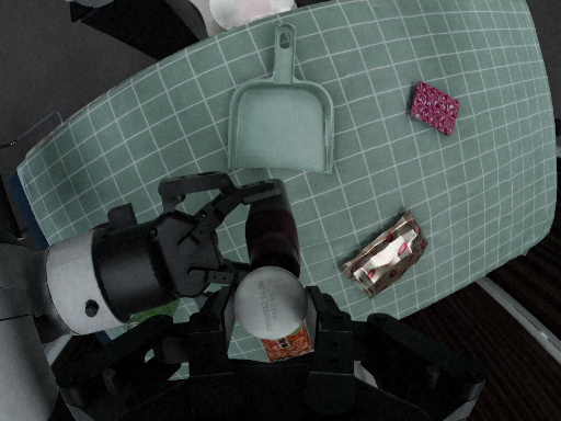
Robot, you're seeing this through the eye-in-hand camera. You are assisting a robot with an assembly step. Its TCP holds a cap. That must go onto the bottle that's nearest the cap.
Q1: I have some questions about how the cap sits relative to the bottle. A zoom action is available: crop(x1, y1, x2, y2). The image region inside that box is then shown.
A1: crop(200, 200, 350, 350)
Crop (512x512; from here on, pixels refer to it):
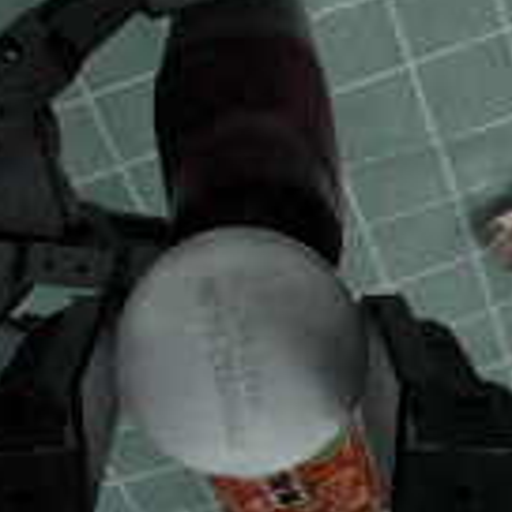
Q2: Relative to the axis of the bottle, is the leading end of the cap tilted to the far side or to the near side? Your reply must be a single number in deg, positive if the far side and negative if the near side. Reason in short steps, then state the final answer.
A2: Leading end at (241, 343)
10 mm back along its center line: (240, 353)
If it were straight, that would be at (242, 379)
The difference has a component of 21.1 px to the near side
At about 4.59 px/mm, that's 21.1 / 4.59 = 4.6 mm
Its rear end leans asin(4.6 / 10) = 27° that way, so its leading end points to the far side
Answer: 27
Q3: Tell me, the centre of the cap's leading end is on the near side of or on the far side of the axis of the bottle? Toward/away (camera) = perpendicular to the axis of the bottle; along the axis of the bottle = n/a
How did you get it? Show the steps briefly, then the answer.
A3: Leading end at (241, 343), bottle at (255, 248)
Gap along the axis ≈ 26.6 mm
Pushed straight on, it lands at (238, 262)
Its miss has a component of 13.3 px to the far side
Scale that way ≈ 4.19 px/mm
Offset = 13.3 / 4.19 = 3.2 mm
Answer: Far side
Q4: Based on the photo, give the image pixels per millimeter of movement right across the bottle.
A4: 5.1
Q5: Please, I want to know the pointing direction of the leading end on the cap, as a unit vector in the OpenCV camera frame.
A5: [-0.03, 0.16, 0.99]
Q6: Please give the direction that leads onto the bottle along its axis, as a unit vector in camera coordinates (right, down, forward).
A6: [-0.05, -0.32, 0.95]
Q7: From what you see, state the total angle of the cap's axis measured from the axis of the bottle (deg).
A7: 27
